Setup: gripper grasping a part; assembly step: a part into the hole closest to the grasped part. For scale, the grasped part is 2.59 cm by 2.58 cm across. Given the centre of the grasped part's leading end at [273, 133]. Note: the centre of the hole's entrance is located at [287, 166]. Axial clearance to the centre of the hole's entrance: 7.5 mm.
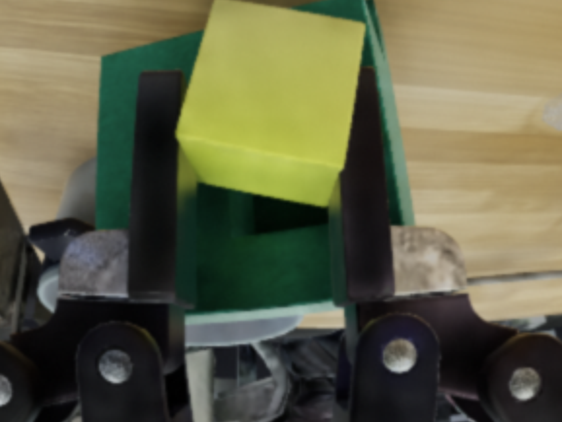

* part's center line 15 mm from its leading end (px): [274, 104]
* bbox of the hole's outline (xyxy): [223, 94, 360, 238]
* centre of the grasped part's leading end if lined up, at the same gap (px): [276, 155]
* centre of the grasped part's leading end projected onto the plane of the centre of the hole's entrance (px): [284, 145]
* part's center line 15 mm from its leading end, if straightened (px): [247, 106]
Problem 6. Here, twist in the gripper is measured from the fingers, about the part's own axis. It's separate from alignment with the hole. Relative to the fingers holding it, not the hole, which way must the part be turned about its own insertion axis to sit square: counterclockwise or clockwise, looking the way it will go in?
Counterclockwise
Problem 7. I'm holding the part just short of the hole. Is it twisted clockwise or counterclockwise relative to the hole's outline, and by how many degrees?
Clockwise, 16.6 degrees.
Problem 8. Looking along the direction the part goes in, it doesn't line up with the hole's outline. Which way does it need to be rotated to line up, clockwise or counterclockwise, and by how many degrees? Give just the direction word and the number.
counterclockwise 16.6
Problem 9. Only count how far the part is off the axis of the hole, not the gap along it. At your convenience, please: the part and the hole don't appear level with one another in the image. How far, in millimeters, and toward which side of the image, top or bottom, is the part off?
Toward the top, 4.7 mm
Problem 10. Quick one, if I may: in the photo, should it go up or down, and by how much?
Down, 4.7 mm
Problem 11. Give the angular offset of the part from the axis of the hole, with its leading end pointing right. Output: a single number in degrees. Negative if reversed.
-18.0
